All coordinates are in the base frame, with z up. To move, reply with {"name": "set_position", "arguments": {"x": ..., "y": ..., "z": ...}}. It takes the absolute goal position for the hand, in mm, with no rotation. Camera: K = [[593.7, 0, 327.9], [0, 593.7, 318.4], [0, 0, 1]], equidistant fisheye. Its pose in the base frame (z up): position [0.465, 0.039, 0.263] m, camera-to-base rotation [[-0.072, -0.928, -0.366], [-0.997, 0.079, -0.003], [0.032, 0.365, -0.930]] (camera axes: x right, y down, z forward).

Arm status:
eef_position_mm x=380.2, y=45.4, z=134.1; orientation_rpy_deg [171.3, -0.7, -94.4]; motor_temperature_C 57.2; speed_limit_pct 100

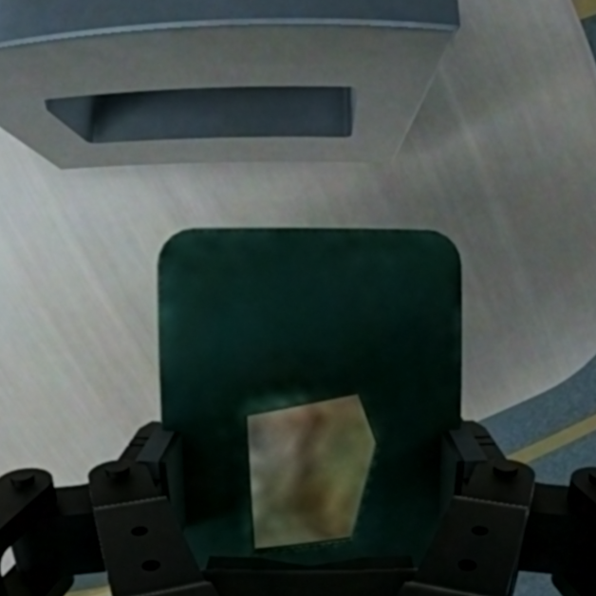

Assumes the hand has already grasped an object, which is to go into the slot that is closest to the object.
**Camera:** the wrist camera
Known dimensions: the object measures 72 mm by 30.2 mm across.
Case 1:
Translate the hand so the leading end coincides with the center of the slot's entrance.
{"name": "set_position", "arguments": {"x": 410.9, "y": 69.4, "z": 126.4}}

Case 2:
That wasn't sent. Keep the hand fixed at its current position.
{"name": "set_position", "arguments": {"x": 380.2, "y": 45.4, "z": 134.1}}
